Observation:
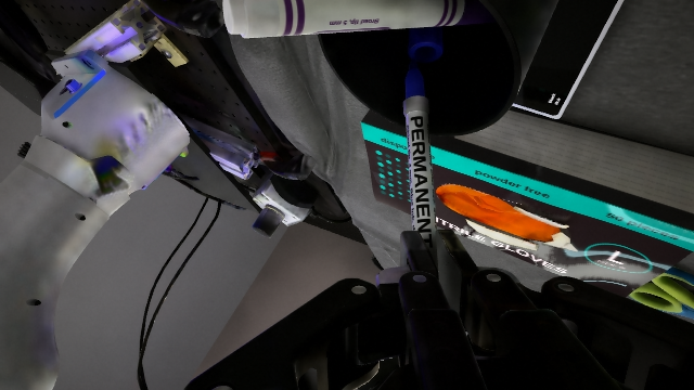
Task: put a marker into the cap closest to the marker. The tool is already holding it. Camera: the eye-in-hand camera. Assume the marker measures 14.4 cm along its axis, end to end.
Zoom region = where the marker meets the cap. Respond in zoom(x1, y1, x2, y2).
zoom(370, 10, 480, 120)
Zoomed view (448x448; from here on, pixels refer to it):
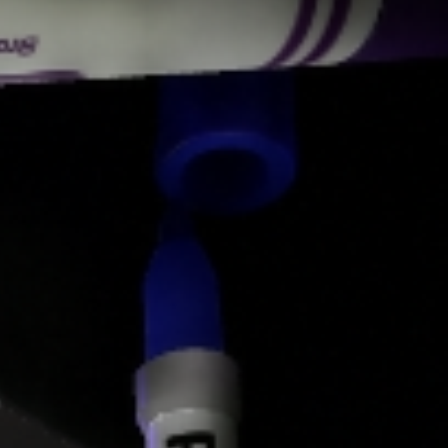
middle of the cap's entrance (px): (225, 175)
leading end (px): (174, 201)
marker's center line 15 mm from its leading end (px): (182, 314)
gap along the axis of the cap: 1.7 mm
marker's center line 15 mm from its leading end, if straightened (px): (172, 315)
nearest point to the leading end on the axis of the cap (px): (225, 188)
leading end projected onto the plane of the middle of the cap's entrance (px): (174, 188)
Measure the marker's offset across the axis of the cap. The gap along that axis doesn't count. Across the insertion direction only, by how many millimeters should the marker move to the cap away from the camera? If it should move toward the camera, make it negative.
-2.0 mm
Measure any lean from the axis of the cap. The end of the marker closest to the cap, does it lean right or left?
It leans left.
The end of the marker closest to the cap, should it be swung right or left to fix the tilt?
It should be swung right.
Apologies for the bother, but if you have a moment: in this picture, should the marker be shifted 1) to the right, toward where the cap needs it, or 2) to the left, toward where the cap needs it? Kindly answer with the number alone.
1
